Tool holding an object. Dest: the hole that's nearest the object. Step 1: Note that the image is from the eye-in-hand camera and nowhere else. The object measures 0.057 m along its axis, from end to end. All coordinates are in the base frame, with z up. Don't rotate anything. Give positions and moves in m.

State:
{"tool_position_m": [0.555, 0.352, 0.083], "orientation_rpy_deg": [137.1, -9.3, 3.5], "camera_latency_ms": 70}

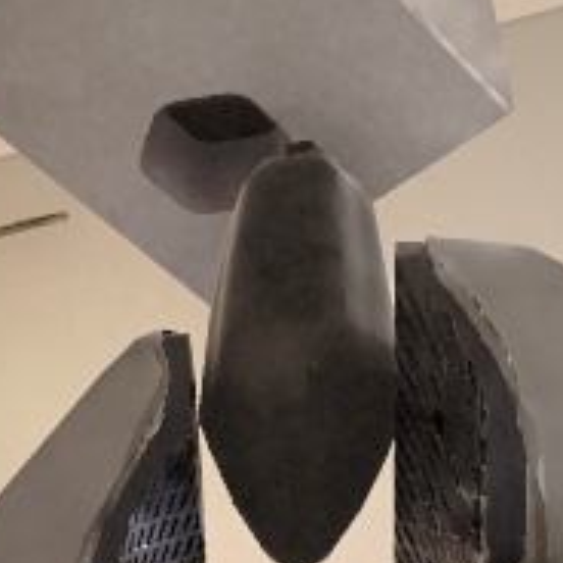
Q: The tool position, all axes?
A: [0.555, 0.352, 0.083]
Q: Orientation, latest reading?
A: [137.1, -9.3, 3.5]
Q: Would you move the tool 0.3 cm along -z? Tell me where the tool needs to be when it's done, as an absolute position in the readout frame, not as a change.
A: [0.555, 0.352, 0.080]
